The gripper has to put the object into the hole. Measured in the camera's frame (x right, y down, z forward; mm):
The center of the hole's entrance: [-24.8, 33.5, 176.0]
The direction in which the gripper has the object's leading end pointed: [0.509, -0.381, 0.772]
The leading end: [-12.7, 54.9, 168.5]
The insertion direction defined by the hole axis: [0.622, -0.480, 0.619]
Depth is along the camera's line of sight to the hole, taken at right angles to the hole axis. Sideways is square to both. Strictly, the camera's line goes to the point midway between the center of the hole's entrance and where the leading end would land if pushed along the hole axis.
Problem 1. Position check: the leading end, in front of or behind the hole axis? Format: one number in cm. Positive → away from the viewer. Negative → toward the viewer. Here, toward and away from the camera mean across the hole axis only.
-0.02
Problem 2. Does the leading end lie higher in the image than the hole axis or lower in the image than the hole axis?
lower
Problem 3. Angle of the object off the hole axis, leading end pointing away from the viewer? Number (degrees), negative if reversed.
12
